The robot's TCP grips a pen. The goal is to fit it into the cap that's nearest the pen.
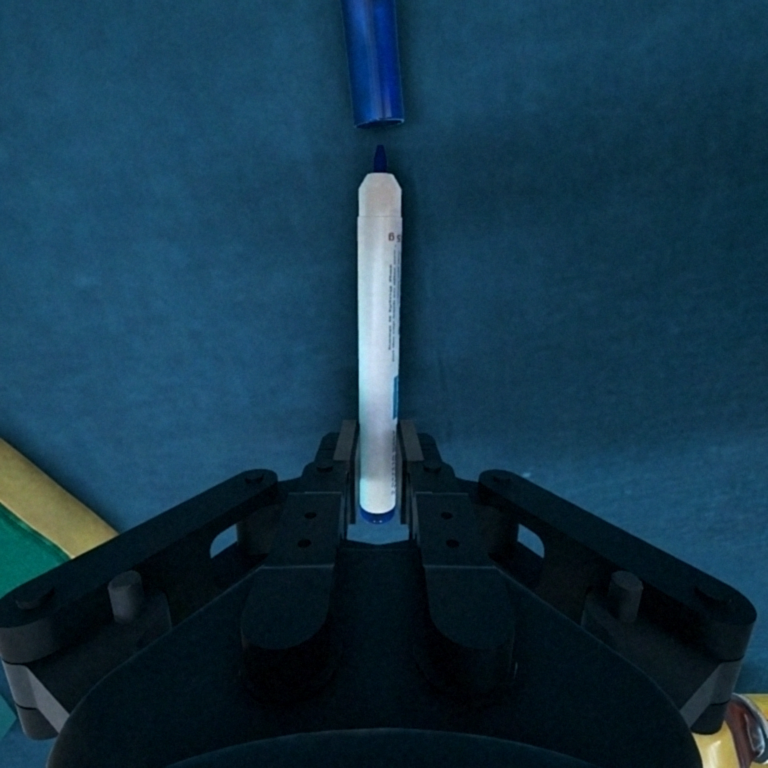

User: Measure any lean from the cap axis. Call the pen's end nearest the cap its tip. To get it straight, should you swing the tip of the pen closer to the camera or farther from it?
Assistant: closer

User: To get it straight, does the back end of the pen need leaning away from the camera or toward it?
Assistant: Away from the camera

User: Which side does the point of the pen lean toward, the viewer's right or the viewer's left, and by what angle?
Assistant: The viewer's right, 6.7°

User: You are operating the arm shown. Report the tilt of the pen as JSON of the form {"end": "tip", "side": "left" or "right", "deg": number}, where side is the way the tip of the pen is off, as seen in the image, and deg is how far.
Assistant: {"end": "tip", "side": "right", "deg": 6.7}

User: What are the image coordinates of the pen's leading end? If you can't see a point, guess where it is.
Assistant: [380, 145]

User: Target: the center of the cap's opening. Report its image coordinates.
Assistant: [379, 124]

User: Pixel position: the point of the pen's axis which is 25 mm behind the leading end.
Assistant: [379, 233]

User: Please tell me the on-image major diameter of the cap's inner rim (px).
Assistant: 46

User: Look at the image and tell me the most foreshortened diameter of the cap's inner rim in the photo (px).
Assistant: 7

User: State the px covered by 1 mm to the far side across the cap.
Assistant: 0.5

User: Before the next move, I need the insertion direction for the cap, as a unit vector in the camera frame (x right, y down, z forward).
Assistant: [-0.11, -0.90, -0.42]

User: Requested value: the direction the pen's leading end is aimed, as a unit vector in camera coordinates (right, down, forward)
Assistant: [0.01, -0.95, -0.32]

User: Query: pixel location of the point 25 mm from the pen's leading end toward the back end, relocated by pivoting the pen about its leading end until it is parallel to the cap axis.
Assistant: [388, 233]

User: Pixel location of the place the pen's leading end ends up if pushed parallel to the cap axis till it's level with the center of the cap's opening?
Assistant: [378, 124]
